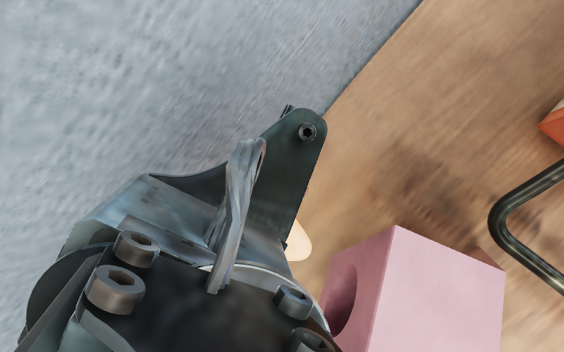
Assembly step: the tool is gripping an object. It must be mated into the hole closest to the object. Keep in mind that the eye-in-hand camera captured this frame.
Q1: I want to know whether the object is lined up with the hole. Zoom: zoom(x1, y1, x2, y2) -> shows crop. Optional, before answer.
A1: zoom(260, 112, 500, 352)
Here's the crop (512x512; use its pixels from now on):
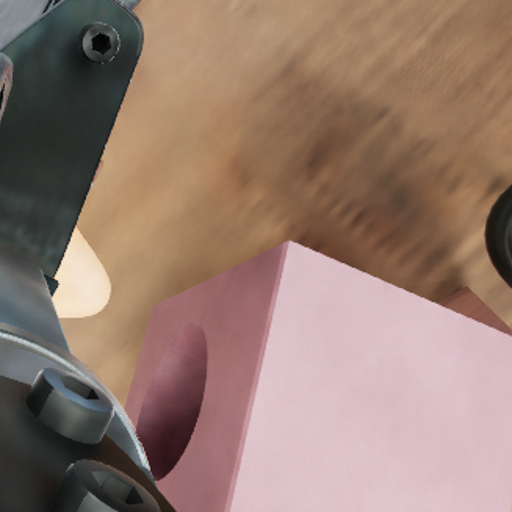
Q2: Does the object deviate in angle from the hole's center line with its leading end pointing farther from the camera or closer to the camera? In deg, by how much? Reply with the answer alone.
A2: 9° closer
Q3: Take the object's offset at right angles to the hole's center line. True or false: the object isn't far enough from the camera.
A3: True
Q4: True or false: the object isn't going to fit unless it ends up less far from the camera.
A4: False
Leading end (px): (107, 301)
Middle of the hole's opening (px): (170, 402)
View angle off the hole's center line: 70°
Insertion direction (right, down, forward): [0.91, 0.39, 0.10]
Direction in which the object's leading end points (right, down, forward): [0.88, 0.46, -0.08]
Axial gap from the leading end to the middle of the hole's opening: 24.0 mm
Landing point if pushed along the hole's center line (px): (213, 345)
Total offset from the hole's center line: 19.4 mm
